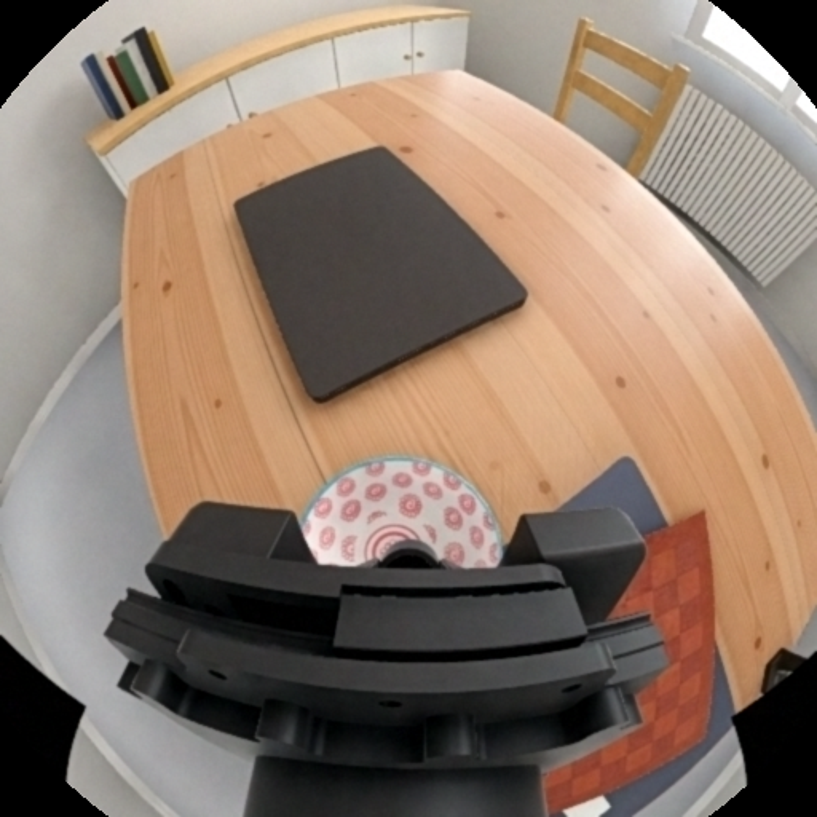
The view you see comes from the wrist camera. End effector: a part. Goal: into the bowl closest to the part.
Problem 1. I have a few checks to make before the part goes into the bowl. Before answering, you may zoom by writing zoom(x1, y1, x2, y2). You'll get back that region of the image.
zoom(160, 320, 590, 750)
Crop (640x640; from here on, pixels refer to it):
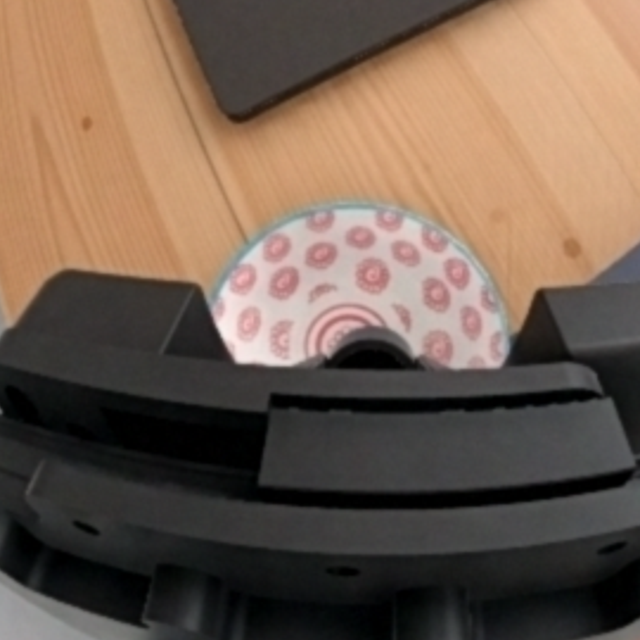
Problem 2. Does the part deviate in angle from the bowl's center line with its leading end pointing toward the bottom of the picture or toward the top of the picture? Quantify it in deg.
Unclear from this view: somewhere between 42 degrees up and 11 degrees down. I'd look again from closer, or from another side.
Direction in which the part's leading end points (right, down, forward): [0.02, 0.20, 0.98]
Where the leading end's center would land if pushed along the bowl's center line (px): (372, 358)
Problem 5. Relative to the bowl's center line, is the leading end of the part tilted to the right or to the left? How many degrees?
Can't tell exactly from this view: probably between 12 degrees left and 39 degrees right. I'd look again from closer, or from another side.
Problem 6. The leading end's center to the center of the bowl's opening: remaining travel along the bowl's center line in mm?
Unclear from nearly end-on: probably 12 to 33 mm. A look from the side would help.
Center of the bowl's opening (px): (352, 357)
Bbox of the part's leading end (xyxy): [329, 325, 415, 406]
